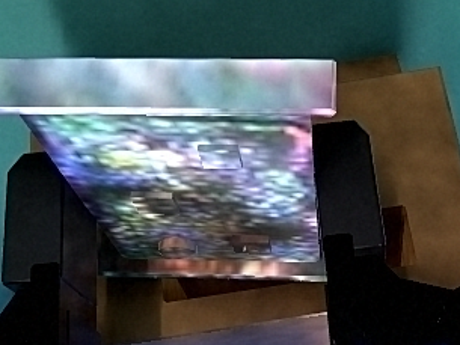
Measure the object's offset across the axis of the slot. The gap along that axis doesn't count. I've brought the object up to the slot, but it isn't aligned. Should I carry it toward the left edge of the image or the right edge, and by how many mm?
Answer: The right edge, 10.6 mm
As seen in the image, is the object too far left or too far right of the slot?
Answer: Too far left
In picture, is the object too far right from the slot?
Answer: No
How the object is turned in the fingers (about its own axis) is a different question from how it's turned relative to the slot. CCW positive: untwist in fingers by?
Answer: +7°
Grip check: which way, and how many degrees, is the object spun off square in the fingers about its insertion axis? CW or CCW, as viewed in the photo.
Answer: CW 7°
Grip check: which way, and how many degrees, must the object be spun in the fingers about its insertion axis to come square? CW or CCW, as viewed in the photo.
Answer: CCW 7°
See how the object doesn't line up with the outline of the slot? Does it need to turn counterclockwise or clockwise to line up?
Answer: counterclockwise
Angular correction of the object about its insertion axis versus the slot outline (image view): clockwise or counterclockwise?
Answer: counterclockwise
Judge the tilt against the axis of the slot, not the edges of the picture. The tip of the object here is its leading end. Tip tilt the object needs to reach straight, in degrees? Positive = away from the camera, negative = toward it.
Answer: -4°
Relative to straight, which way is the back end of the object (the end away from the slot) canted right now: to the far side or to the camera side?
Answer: Camera side
